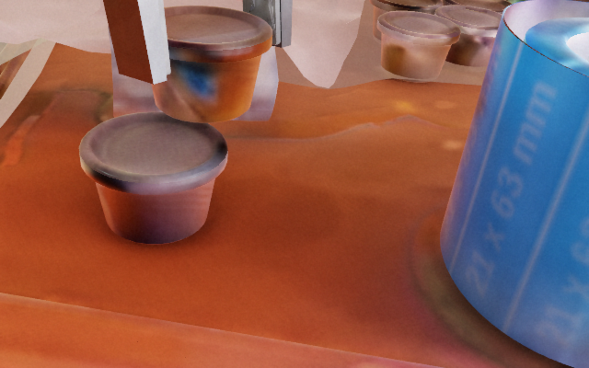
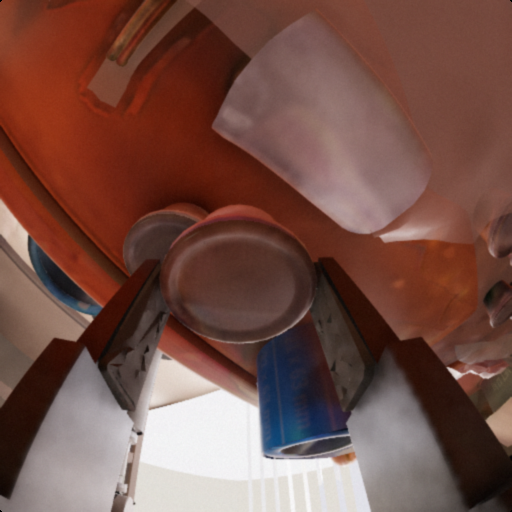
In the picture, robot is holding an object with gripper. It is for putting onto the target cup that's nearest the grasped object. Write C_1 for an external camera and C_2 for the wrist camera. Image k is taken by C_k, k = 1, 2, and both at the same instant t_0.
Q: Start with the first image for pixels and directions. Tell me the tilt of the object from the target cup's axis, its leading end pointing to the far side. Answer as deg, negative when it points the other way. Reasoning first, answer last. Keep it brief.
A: If it were straight, the object would be seen about 65° from end-on
It's seen about 66° from end-on
Its tail end leans 66 - 65 = 1° to the far side, so its leading end points to the near side
=> -1
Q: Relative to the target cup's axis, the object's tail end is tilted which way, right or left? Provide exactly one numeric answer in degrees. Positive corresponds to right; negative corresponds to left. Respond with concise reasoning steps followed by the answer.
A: Leading end at (203, 103)
20 mm back along its center line: (203, 42)
If it were straight, that would be at (204, 43)
The difference has a component of 0.7 px left
At about 3.36 px/mm, that's 0.7 / 3.36 = 0.2 mm
Its tail end leans asin(0.2 / 20) = 1° that way, so its leading end points right
=> -1
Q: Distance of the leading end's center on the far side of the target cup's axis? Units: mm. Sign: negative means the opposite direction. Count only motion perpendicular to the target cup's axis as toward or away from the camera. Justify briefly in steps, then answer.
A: The first image: leading end at (203, 103), target cup at (155, 141)
The second image: leading end at (239, 245), target cup at (171, 265)
Let g be the gap along the axis, d the offset away from the first image's camera, and s the offset to the right in the first image
s ≈ 14.2 mm
In the first image it looks 11.9 mm out along the axis: 0.88 g + 0.48 d - 0.02 s = 11.9
In the second image it looks -14.8 mm out along the axis: 0.63 g - 0.76 d + 0.15 s = -14.8
Solving: g = 1.2 mm, d = 23.2 mm
=> 23.2
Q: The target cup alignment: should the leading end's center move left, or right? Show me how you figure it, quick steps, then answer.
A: Leading end at (203, 103), target cup at (155, 141)
Gap along the axis ≈ 1.3 mm
Pushed straight on, it lands at (203, 107)
Its miss has a component of 48.0 px right
Scale that way ≈ 3.37 px/mm
Offset = 48.0 / 3.37 = 14.2 mm
=> Left
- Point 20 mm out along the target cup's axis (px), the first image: (153, 75)
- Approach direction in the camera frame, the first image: [-0.10, 0.84, 0.53]
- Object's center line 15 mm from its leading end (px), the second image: (238, 271)
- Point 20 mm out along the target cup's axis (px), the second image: (157, 302)
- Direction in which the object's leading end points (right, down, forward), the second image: [-0.04, -0.54, 0.84]
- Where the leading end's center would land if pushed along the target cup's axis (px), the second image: (239, 243)
